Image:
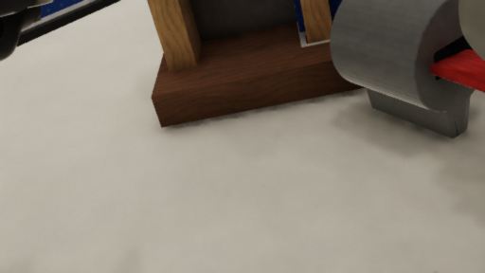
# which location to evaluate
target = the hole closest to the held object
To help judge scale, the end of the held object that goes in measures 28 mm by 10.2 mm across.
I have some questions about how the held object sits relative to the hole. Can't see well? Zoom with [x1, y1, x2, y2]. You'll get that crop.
[365, 10, 485, 130]
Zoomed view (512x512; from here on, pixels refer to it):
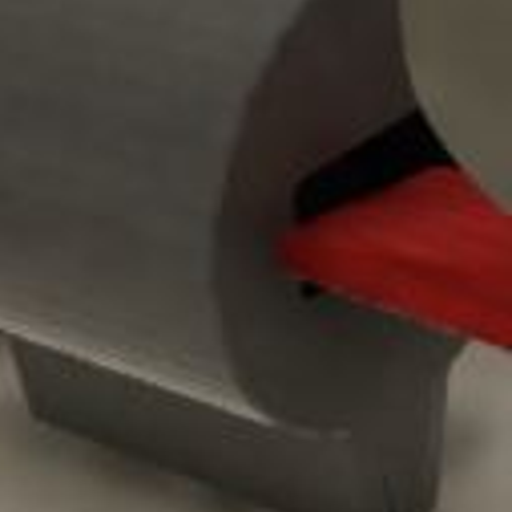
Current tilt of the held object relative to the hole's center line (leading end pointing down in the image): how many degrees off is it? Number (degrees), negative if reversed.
1
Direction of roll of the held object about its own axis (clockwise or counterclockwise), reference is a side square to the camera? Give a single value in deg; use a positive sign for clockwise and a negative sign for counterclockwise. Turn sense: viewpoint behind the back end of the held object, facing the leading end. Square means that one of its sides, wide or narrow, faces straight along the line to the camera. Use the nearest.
-25
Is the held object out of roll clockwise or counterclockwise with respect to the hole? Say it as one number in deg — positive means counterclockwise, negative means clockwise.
-8
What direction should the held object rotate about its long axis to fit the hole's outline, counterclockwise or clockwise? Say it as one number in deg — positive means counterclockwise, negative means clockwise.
8
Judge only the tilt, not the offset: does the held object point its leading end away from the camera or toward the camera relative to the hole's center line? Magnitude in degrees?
away, 1 degree
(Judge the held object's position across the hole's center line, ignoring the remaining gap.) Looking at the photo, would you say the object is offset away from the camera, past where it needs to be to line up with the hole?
No
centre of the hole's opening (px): (391, 186)
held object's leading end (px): (355, 217)
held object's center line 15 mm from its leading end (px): (463, 243)
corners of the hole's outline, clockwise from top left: (292, 184), (478, 71), (482, 188), (301, 304)
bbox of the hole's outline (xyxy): [292, 71, 482, 304]
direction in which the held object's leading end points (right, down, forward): [-0.56, -0.29, 0.78]
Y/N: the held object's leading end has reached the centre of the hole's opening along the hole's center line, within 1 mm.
yes
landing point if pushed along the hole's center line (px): (351, 216)
